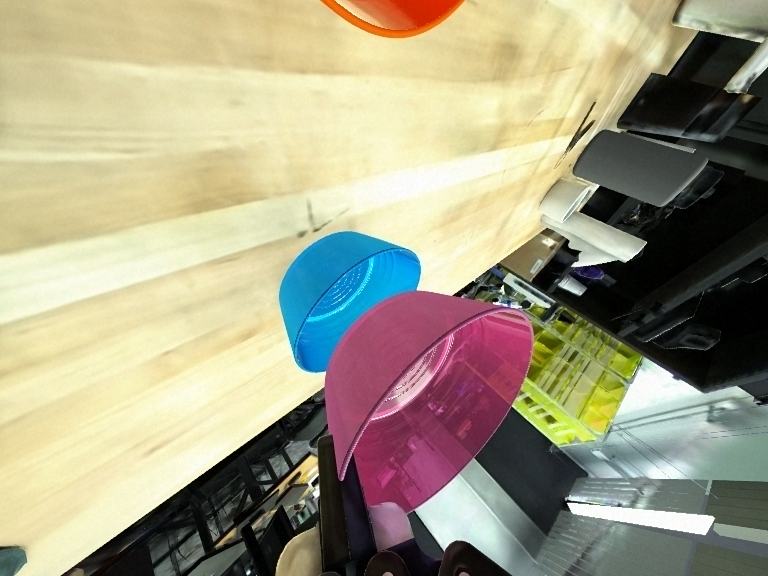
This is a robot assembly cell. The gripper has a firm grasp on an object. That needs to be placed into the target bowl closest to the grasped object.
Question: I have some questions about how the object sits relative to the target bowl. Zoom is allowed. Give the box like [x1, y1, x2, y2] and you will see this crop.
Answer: [170, 100, 520, 450]
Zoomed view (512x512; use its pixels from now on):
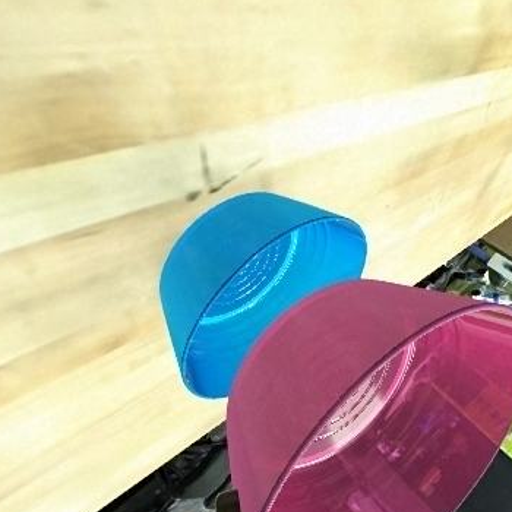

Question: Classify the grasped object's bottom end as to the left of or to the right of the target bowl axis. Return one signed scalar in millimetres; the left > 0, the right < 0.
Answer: 5

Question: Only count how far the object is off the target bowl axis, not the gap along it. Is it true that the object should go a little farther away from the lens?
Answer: Yes

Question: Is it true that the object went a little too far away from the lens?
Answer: No

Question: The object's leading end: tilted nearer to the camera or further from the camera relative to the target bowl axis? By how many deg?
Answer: 22° further

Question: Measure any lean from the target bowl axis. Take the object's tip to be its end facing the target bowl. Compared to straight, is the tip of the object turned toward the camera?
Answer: No

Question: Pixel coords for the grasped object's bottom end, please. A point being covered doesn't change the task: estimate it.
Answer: (331, 378)

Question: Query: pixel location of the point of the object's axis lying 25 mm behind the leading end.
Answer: (369, 418)

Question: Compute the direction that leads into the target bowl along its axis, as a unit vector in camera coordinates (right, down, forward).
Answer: [-0.66, -0.59, 0.46]

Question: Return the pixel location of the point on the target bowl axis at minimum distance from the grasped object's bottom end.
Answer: (346, 375)

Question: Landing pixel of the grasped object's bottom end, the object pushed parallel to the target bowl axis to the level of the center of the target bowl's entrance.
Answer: (269, 312)
